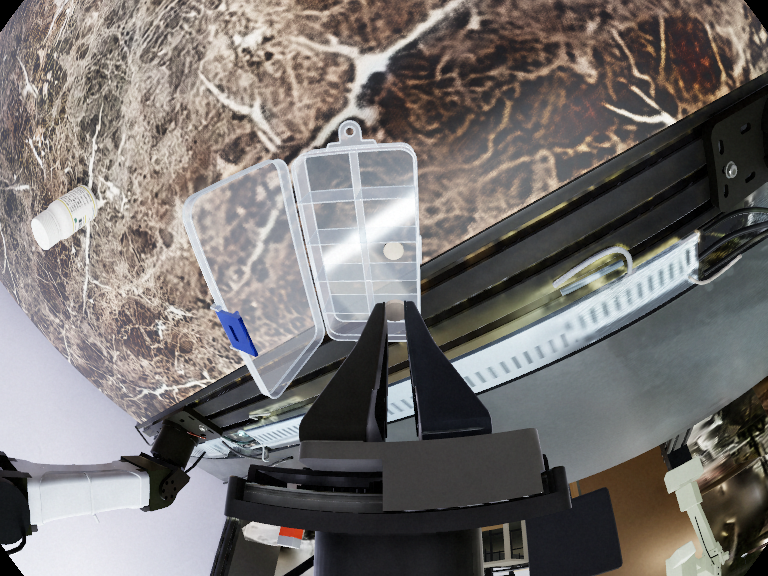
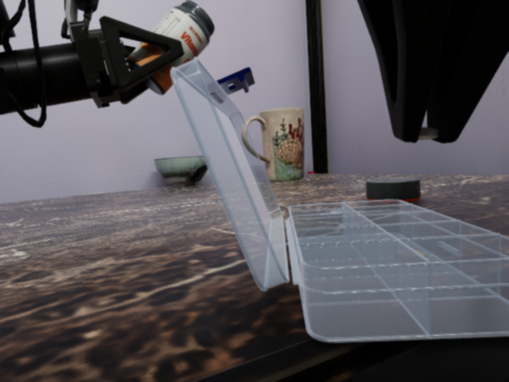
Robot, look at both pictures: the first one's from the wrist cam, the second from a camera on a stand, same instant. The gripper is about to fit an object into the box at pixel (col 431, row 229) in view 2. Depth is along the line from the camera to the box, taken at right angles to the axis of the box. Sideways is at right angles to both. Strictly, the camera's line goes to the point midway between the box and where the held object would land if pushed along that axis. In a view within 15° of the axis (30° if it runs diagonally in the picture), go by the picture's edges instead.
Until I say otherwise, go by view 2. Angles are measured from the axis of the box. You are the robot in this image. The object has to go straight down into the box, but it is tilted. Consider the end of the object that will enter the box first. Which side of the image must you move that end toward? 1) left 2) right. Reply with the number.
2
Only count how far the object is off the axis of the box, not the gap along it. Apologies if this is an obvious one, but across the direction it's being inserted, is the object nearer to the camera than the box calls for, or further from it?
further
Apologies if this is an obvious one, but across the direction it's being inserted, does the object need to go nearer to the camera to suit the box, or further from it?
nearer
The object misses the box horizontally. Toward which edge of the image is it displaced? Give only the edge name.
left
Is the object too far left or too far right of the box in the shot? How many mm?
Left, 3 mm
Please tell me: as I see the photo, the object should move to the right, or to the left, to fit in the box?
To the right
